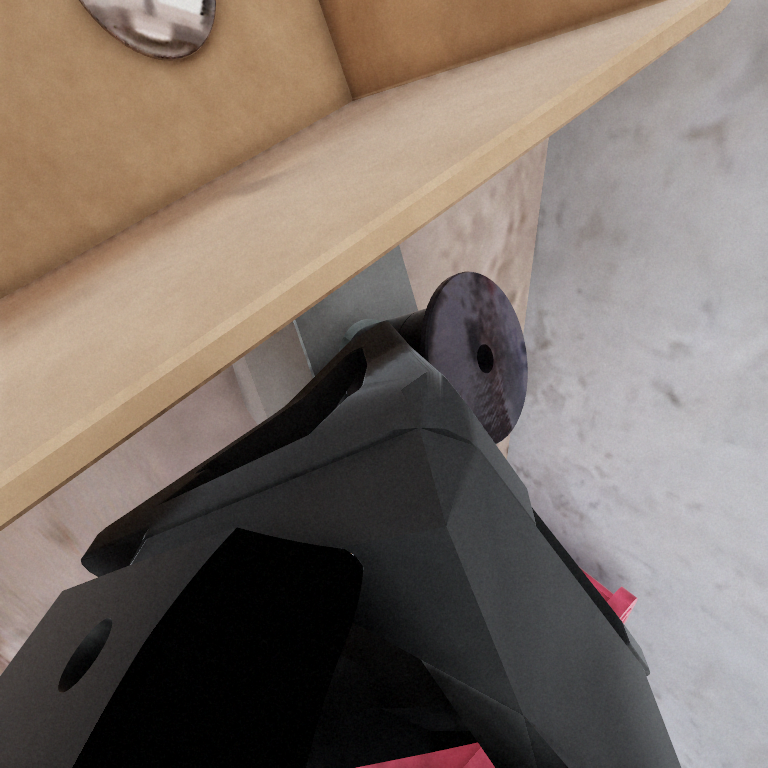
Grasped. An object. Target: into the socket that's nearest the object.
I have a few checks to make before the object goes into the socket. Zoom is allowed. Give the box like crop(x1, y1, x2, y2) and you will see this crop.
crop(180, 200, 490, 510)
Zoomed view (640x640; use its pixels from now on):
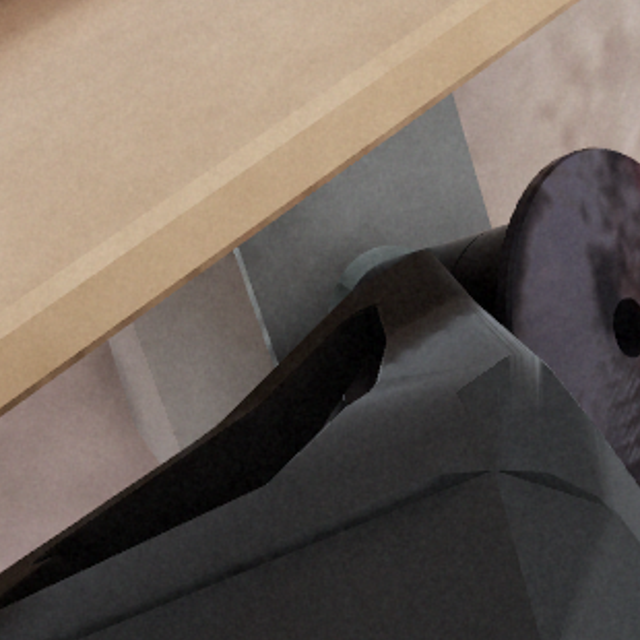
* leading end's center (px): (414, 357)
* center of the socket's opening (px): (407, 345)
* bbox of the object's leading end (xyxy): [331, 257, 483, 458]
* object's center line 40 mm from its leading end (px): (607, 330)
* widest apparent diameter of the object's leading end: 201 px
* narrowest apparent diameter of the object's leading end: 151 px
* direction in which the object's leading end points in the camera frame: [-0.66, 0.07, 0.74]
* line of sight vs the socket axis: 45°
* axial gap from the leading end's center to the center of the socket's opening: 6.7 mm
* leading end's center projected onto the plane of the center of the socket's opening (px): (388, 362)
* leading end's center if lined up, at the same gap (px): (433, 340)
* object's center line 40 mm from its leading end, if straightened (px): (616, 320)
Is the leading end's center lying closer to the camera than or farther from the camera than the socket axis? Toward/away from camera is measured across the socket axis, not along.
closer
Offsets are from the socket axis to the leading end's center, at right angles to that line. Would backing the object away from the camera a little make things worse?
No
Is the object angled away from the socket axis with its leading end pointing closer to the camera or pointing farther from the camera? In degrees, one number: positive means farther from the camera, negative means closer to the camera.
4
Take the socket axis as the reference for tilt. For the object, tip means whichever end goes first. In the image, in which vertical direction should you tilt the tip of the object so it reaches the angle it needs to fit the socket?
Down
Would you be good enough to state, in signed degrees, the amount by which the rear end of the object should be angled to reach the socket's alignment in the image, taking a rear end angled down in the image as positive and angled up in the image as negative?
-2°
